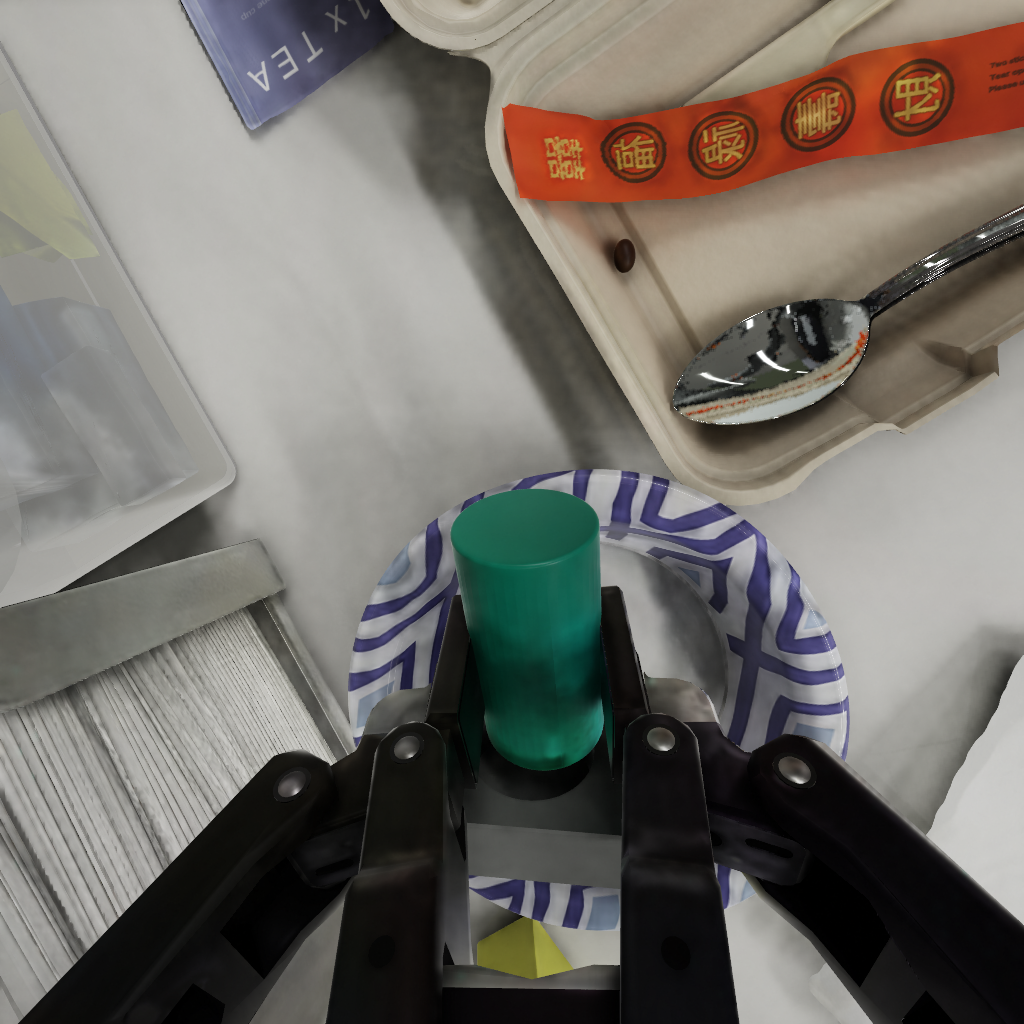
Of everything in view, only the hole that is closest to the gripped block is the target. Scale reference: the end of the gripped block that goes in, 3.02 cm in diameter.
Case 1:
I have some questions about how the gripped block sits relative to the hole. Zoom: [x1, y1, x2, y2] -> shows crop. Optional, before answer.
[390, 420, 860, 890]
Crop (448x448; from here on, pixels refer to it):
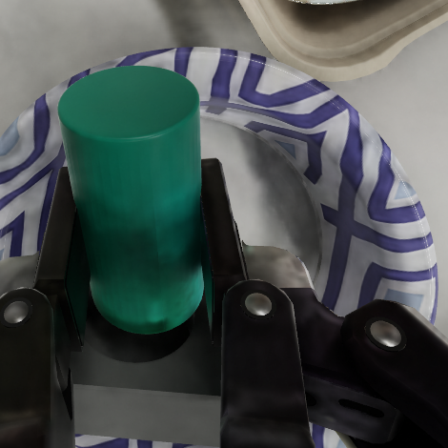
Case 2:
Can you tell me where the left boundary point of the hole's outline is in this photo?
(75, 307)
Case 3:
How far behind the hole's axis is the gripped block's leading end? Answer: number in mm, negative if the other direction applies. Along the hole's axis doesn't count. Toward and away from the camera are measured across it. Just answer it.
0
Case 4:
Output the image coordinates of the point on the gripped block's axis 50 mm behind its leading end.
(133, 132)
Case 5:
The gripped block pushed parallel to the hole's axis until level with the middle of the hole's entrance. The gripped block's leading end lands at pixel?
(146, 310)
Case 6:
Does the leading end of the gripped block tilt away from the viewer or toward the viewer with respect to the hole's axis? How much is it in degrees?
Away, 6°
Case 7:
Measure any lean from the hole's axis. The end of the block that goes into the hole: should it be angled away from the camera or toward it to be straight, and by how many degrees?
Toward the camera, 6°
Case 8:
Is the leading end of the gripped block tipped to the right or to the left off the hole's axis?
Right
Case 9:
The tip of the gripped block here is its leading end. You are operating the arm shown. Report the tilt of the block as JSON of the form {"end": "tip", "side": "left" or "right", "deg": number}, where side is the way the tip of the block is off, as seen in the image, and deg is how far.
{"end": "tip", "side": "right", "deg": 4}
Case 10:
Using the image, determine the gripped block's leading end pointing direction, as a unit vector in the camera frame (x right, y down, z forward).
[0.09, 0.86, 0.50]
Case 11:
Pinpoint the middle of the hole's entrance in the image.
(134, 309)
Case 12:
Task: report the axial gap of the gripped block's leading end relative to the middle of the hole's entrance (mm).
10 mm
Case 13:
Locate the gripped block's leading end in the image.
(147, 284)
